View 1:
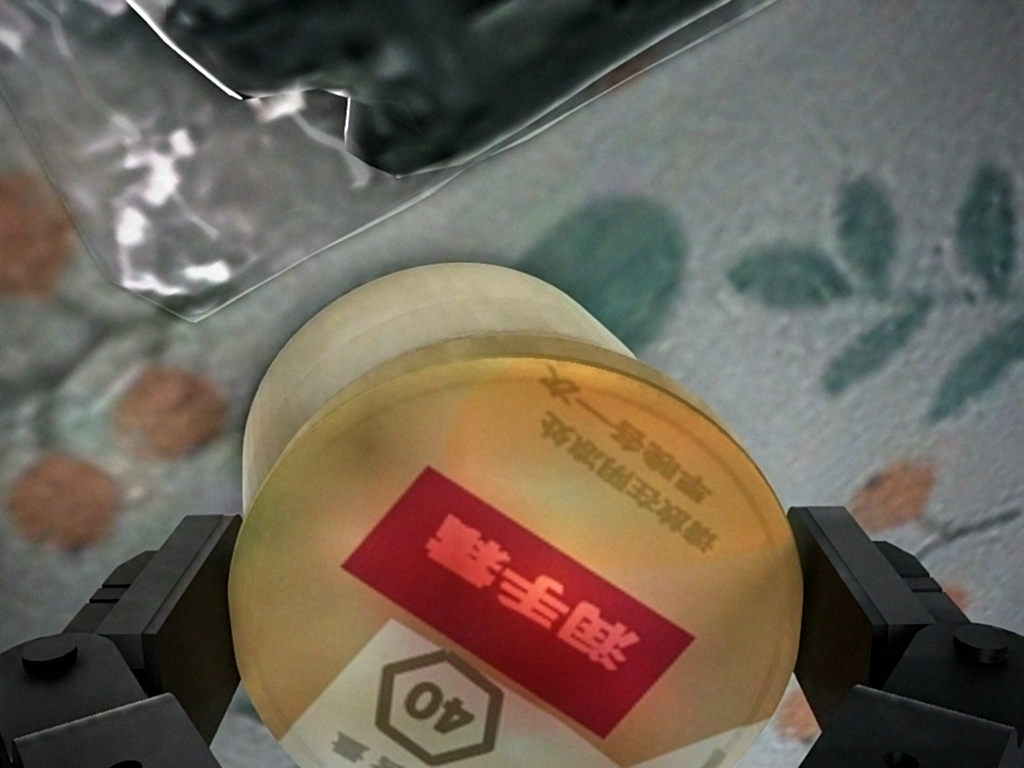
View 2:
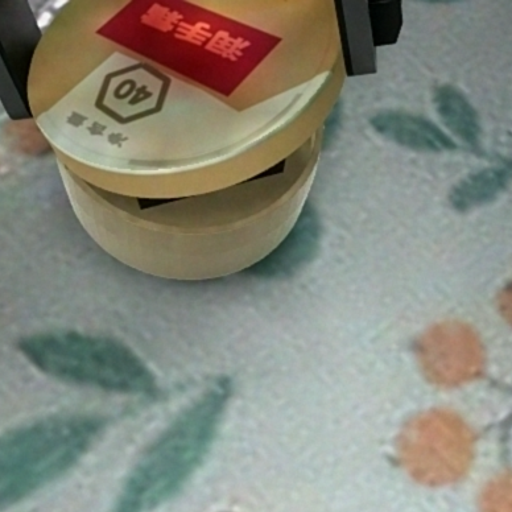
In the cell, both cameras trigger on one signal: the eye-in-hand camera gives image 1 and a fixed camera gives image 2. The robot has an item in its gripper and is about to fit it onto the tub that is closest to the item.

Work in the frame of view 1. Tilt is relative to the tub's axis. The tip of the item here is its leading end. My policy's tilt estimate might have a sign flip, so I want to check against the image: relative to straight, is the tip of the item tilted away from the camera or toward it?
The tip is tilted away from the camera.
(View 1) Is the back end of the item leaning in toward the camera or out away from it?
toward
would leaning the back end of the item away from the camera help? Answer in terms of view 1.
yes
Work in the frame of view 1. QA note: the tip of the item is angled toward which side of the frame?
Right
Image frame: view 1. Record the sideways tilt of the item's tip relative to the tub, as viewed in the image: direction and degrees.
Right, 13°
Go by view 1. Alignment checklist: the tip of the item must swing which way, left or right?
left
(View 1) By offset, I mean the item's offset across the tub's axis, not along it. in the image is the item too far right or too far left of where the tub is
too far right
